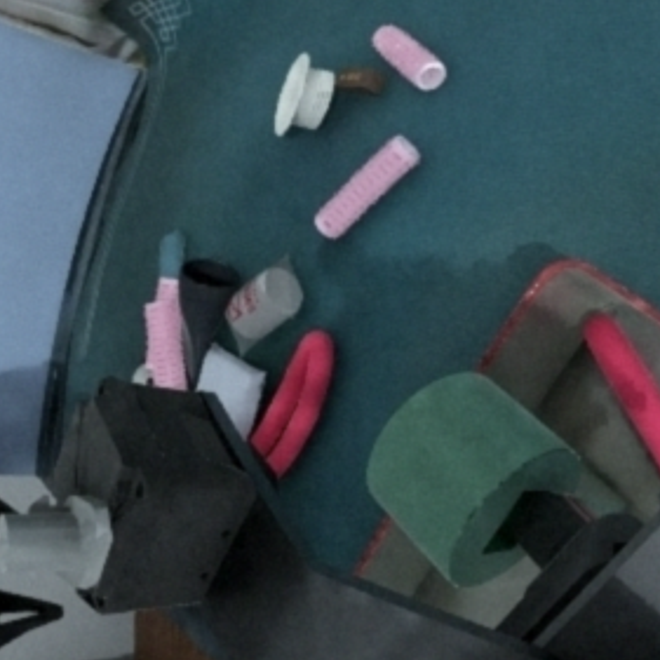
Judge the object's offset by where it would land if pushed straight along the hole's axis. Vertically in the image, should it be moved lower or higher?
Lower

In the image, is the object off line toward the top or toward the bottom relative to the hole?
Toward the top

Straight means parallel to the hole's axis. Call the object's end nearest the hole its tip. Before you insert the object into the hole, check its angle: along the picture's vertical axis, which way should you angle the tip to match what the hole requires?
Down

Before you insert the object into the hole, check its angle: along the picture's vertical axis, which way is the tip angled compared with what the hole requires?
Up
